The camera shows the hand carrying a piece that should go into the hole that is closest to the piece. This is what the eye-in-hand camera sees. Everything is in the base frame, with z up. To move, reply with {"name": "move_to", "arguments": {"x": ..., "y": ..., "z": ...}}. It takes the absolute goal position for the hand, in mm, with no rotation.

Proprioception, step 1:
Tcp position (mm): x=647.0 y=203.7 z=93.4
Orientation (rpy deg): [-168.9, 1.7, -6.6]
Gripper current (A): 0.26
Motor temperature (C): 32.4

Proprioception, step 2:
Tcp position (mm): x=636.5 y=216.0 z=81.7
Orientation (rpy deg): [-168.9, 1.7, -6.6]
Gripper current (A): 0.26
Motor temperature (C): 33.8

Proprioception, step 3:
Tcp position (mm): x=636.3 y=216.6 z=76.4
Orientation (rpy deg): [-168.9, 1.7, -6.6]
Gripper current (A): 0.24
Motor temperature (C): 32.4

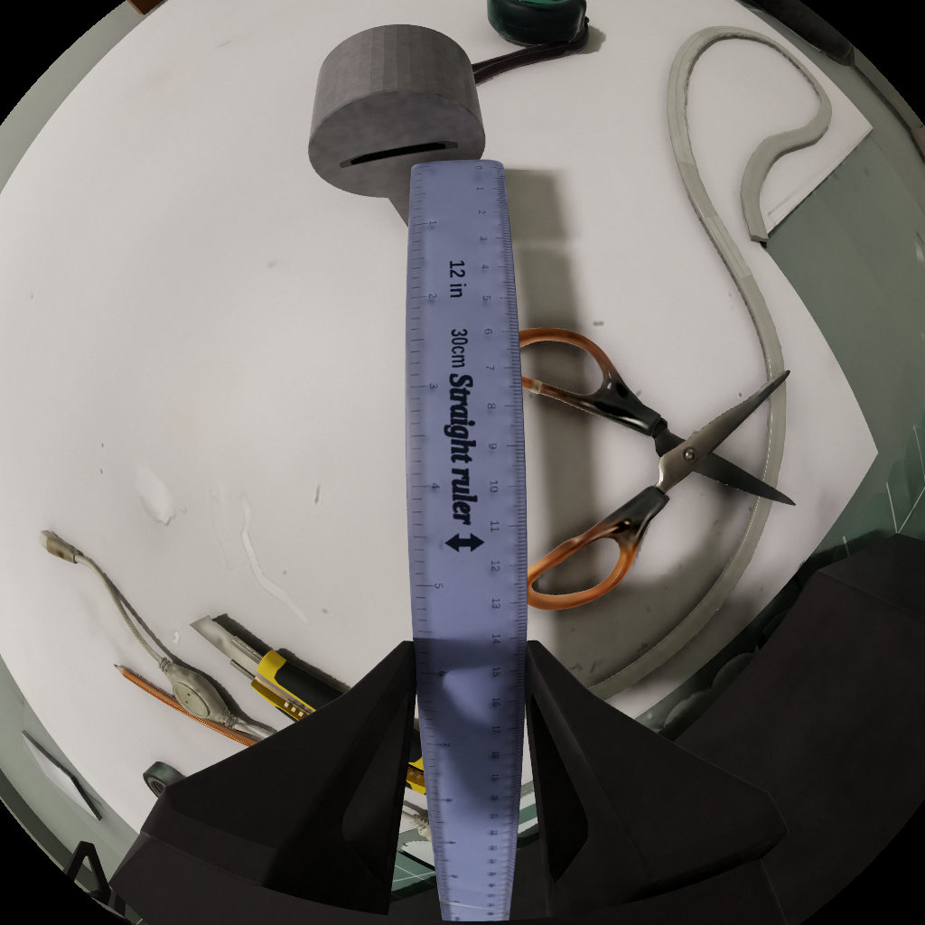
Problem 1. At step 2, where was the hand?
x=636.5 y=216.0 z=81.7
